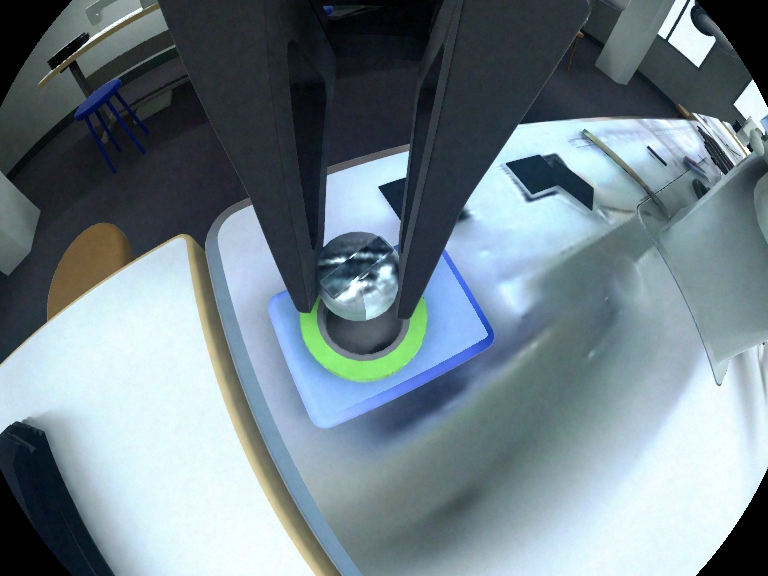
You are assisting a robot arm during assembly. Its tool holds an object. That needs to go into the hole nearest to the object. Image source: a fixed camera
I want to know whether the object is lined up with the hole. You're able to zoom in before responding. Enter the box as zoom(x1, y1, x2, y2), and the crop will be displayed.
zoom(250, 180, 450, 380)
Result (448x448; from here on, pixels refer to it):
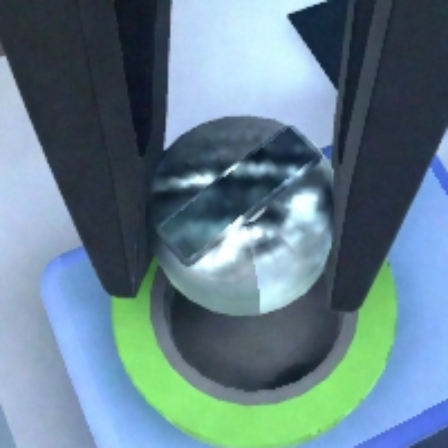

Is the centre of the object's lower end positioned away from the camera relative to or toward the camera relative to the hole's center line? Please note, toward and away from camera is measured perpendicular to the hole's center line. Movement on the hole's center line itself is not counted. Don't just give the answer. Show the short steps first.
Leading end at [243, 229], hole at [254, 300]
Gap along the axis ≈ 4.6 mm
Pushed straight in, it lands at [244, 242]
Its miss has a component of 58.4 px away from the camera
Scale that way ≈ 7.19 px/mm
Offset = 58.4 / 7.19 = 8.1 mm
Answer: away

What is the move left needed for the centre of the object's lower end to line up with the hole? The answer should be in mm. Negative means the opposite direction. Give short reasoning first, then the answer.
Leading end at [243, 229], hole at [254, 300]
Gap along the axis ≈ 4.6 mm
Pushed straight in, it lands at [244, 242]
Its miss has a component of 8.2 px left
Scale that way ≈ 7.62 px/mm
Offset = 8.2 / 7.62 = 1.1 mm
Answer: -1.1

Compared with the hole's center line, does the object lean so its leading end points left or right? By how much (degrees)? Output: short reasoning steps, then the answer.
Leading end at [243, 229]
10 mm back along its center line: [240, 198]
If it were straight, that would be at [242, 194]
The difference has a component of 1.7 px left
At about 8.85 px/mm, that's 1.7 / 8.85 = 0.2 mm
Its back end leans asin(0.2 / 10) = 1° that way, so its leading end points right
Answer: right, 1 deg
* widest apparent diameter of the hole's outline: 182 px
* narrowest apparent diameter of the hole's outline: 174 px
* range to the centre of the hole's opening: 8.5 cm
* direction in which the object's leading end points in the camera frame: [-0.05, 0.32, 0.94]
